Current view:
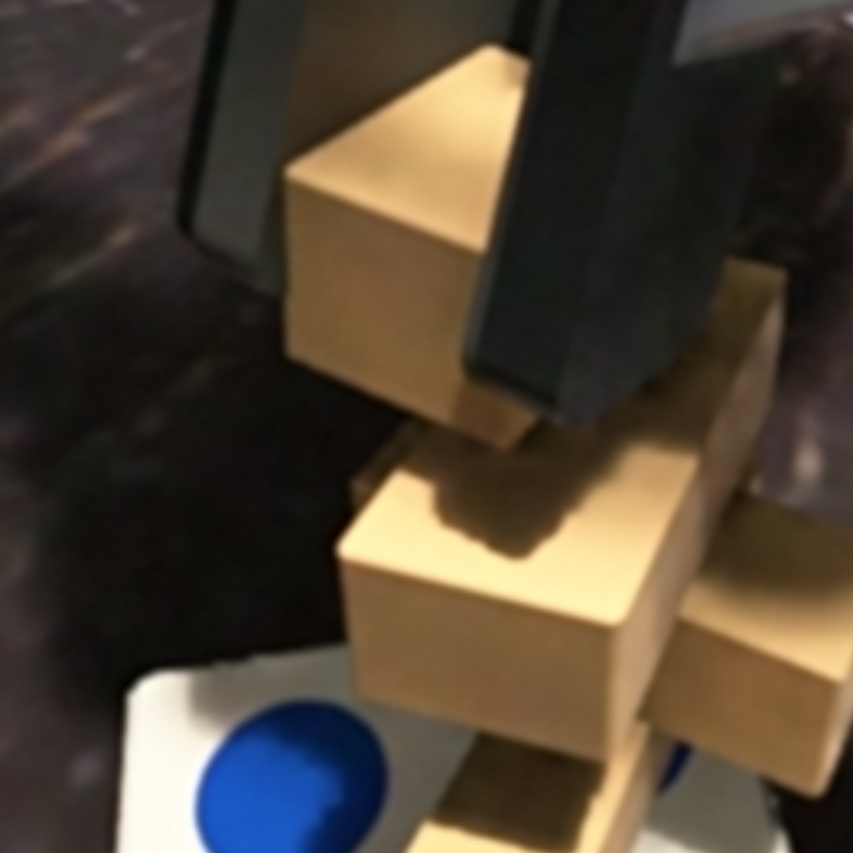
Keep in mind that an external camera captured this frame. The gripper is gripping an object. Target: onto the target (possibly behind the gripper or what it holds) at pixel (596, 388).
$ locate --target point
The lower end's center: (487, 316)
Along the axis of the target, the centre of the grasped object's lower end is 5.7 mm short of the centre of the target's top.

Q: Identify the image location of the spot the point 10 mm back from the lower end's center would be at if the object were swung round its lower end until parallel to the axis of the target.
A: (485, 200)
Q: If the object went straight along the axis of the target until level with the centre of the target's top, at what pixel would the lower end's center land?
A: (488, 376)
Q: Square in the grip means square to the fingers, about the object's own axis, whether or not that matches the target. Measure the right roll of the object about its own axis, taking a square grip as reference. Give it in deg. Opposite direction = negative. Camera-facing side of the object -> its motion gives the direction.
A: 3
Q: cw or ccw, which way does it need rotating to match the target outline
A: ccw
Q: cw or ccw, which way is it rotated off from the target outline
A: cw
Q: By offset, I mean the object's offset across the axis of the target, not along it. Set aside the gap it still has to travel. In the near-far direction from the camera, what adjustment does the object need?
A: Move it nearer the camera.
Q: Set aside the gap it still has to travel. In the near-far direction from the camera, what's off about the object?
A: It's too far from the camera.
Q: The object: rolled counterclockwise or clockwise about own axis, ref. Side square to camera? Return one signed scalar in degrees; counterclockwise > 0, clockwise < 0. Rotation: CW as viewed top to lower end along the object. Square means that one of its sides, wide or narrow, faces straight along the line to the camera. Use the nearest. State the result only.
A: -31
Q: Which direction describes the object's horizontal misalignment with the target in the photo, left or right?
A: Left
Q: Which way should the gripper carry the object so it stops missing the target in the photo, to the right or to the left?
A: It should carry it to the right.
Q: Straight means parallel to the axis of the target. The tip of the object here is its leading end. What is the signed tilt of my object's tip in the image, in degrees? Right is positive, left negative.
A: -3°
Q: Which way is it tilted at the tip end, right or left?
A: left
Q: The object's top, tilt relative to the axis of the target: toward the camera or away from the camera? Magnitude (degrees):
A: away, 2°
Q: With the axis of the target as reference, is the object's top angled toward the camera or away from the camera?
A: away
